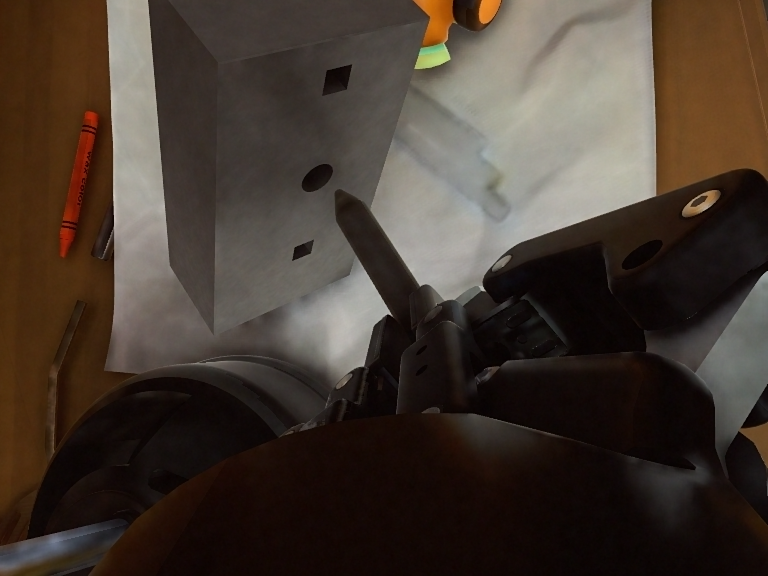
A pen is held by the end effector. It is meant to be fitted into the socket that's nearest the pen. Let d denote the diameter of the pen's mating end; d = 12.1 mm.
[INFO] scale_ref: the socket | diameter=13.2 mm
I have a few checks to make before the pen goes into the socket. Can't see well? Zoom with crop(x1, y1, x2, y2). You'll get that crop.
crop(280, 130, 440, 290)
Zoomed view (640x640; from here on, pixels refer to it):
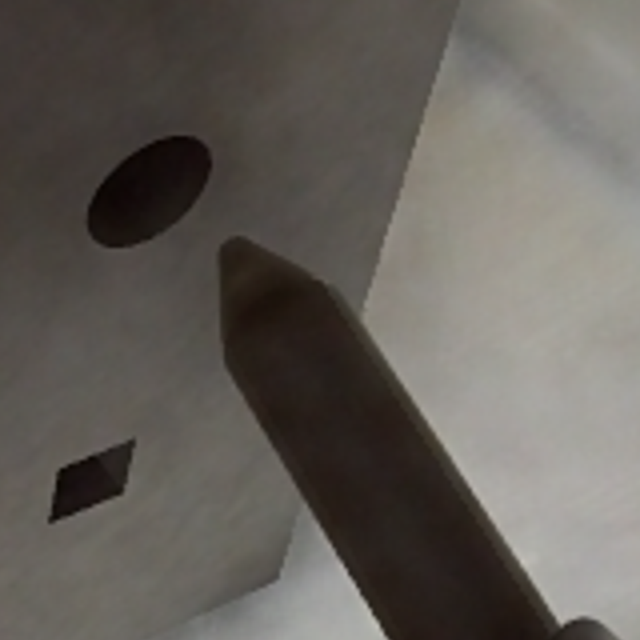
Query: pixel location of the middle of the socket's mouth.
(149, 193)
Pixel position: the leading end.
(232, 247)
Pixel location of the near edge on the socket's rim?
(123, 160)
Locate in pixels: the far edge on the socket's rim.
(175, 223)
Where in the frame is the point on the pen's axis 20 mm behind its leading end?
(323, 393)
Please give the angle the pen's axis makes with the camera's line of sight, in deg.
46
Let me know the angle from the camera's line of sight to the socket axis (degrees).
57
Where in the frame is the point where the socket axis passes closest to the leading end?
(201, 257)
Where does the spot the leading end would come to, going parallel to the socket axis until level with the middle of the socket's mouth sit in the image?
(180, 183)
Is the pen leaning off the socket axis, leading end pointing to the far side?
Yes
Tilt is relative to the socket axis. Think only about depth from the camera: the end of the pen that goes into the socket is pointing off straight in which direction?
Away from the camera
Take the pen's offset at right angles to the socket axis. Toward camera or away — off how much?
2.0 mm away from the camera.
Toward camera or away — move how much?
2.0 mm toward the camera.
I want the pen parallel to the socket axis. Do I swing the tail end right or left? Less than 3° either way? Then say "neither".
Right
